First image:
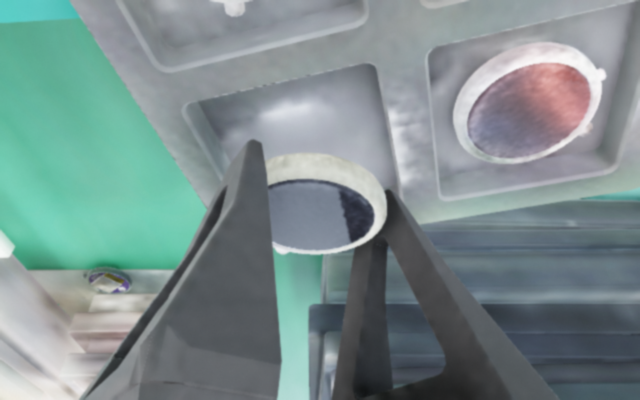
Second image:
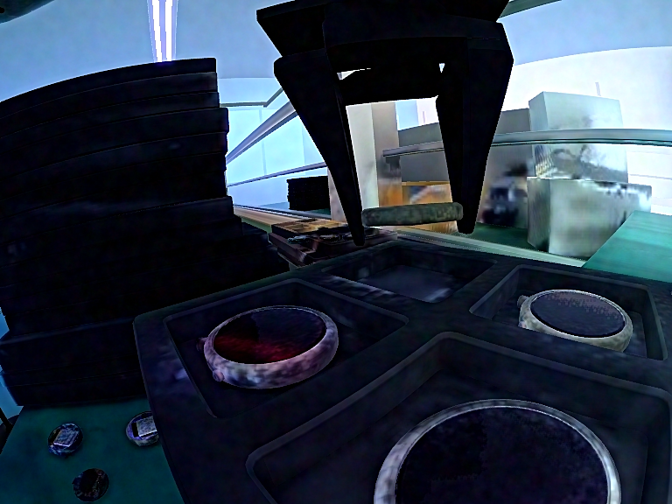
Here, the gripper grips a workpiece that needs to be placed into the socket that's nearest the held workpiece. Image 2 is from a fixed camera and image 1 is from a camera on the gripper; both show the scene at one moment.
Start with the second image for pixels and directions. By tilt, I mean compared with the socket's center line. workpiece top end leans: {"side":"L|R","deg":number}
{"side":"L","deg":2}

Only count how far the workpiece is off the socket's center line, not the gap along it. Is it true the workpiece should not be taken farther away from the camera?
No

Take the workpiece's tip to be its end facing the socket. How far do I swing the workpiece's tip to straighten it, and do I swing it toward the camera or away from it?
7°, away from the camera

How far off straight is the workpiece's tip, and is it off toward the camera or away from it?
7°, toward the camera

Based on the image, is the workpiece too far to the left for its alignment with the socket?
No
